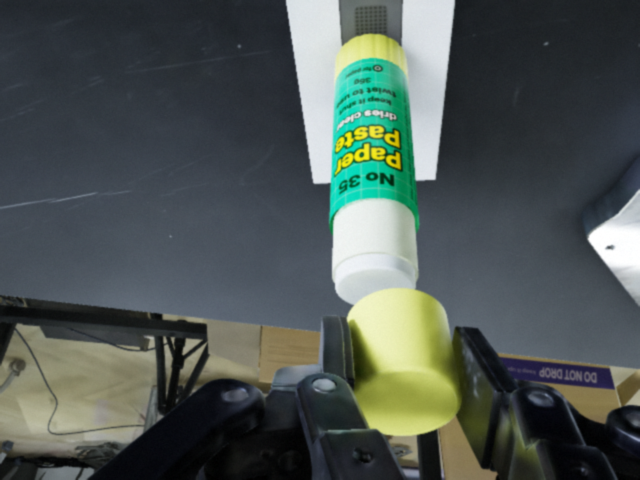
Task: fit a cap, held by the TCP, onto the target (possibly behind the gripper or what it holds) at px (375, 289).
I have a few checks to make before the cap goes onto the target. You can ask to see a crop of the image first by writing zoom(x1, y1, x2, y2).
zoom(230, 200, 510, 480)
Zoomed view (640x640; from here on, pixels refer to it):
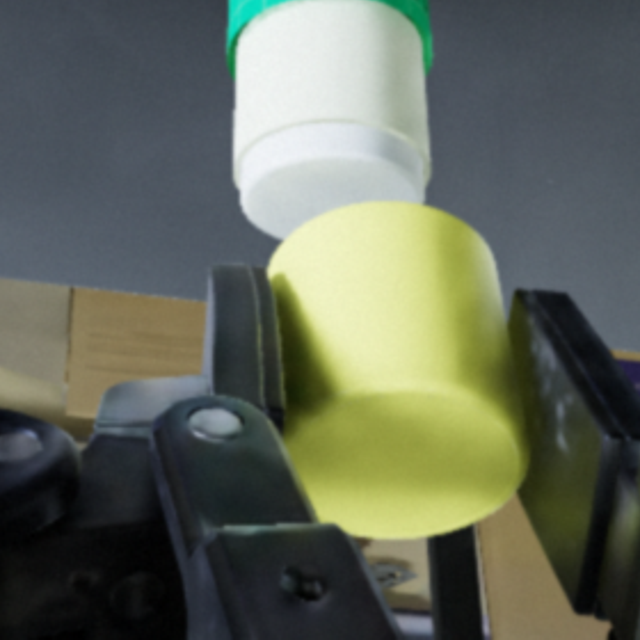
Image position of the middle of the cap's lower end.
(380, 283)
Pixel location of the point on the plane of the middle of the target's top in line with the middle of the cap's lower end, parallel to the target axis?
(377, 217)
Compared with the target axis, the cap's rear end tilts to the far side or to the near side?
near side
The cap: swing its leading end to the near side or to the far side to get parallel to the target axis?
near side
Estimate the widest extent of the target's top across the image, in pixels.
185 px
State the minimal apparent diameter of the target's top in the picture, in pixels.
94 px
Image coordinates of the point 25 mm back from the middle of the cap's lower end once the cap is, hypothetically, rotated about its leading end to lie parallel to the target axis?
(388, 468)
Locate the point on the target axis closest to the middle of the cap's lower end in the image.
(333, 272)
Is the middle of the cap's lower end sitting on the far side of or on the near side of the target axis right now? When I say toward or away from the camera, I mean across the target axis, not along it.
far side
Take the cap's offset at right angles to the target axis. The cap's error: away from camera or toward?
Away from the camera.
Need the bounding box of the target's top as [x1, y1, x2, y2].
[240, 155, 425, 249]
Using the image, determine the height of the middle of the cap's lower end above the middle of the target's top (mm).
10.1 mm
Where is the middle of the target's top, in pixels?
(332, 205)
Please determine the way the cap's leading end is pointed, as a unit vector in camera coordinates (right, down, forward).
[0.03, -0.62, 0.78]
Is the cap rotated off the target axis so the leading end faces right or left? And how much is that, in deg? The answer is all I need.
left, 2°
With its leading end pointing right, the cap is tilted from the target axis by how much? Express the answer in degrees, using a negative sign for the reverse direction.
-2
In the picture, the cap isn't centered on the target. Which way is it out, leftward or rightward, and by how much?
Rightward, 6.1 mm
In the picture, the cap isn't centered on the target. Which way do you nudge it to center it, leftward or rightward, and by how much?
Leftward, 6.1 mm
